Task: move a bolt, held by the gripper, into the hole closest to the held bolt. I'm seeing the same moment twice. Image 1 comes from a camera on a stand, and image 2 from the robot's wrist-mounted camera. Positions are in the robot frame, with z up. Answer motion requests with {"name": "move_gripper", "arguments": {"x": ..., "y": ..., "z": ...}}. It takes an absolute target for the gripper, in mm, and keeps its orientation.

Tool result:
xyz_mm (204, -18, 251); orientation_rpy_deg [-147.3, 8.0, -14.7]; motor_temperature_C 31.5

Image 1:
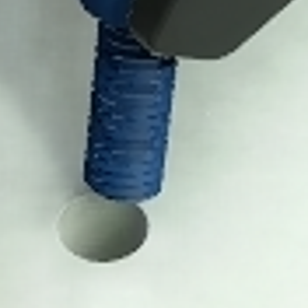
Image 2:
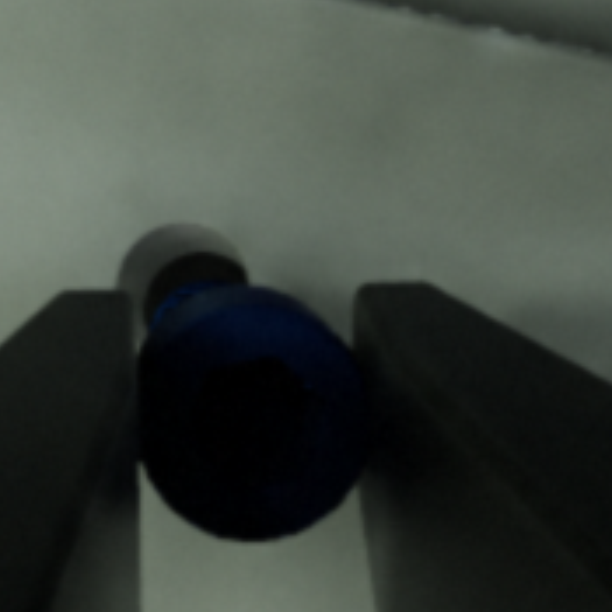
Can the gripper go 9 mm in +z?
{"name": "move_gripper", "arguments": {"x": 204, "y": -18, "z": 260}}

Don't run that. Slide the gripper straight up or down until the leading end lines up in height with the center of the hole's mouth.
{"name": "move_gripper", "arguments": {"x": 204, "y": -18, "z": 249}}
